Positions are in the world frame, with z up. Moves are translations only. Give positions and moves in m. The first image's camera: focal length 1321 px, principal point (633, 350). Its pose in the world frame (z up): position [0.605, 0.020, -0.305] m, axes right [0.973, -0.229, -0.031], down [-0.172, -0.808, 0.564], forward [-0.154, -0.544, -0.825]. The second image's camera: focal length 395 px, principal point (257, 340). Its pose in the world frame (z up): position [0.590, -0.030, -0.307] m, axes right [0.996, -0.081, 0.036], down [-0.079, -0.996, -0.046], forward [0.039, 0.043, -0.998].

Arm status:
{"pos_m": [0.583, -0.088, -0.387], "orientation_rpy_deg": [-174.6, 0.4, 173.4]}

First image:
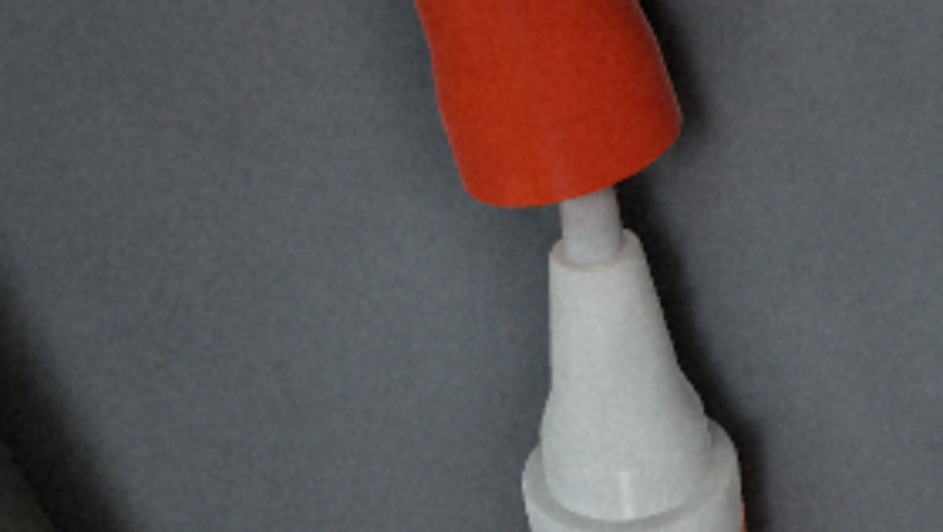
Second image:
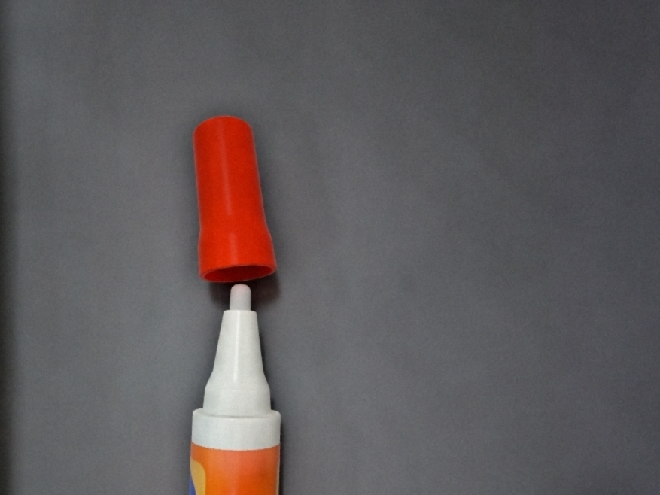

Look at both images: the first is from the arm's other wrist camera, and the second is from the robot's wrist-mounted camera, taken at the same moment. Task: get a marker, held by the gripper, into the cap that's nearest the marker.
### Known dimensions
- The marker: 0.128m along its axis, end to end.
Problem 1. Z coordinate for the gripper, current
-0.387
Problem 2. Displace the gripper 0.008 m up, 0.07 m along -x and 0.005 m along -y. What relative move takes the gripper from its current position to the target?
[-0.070, -0.005, 0.008]
